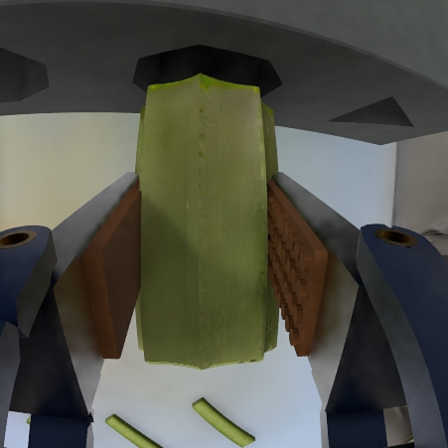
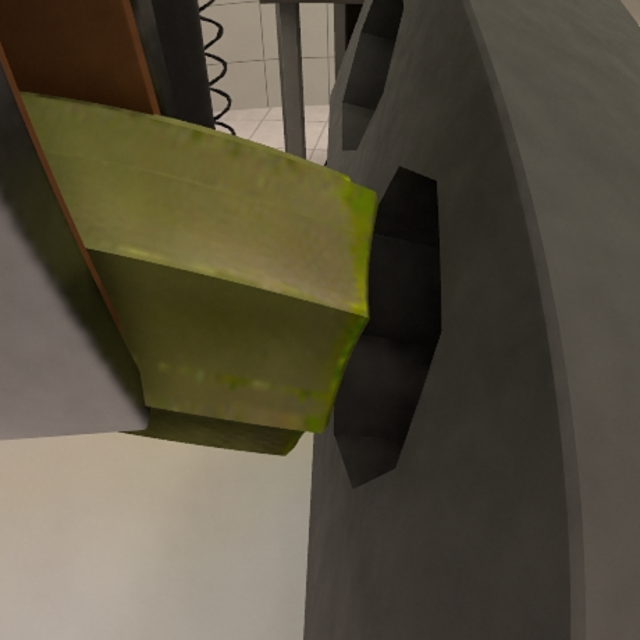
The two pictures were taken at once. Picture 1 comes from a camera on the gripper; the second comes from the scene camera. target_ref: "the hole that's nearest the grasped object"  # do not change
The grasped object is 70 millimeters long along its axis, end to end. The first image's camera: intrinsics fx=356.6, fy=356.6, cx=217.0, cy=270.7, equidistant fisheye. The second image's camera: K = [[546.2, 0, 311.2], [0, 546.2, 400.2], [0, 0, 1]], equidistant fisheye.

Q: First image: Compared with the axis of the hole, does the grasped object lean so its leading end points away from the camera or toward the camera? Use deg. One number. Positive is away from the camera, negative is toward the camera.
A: 7
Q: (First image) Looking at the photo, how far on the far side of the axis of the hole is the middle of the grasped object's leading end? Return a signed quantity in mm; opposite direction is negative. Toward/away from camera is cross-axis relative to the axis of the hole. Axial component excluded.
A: -0.1
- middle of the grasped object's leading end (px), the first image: (203, 104)
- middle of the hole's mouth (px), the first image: (204, 81)
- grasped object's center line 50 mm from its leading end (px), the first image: (203, 278)
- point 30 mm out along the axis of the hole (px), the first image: (203, 179)
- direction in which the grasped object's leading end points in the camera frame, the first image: [0.00, -1.00, -0.01]
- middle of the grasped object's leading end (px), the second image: (322, 313)
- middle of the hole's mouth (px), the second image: (375, 323)
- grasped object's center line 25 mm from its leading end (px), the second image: (141, 270)
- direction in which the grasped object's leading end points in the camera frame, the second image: [0.94, 0.20, 0.29]
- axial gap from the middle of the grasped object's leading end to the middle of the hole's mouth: 7.7 mm
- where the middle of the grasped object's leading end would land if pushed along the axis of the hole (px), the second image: (376, 323)
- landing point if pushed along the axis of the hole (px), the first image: (204, 81)
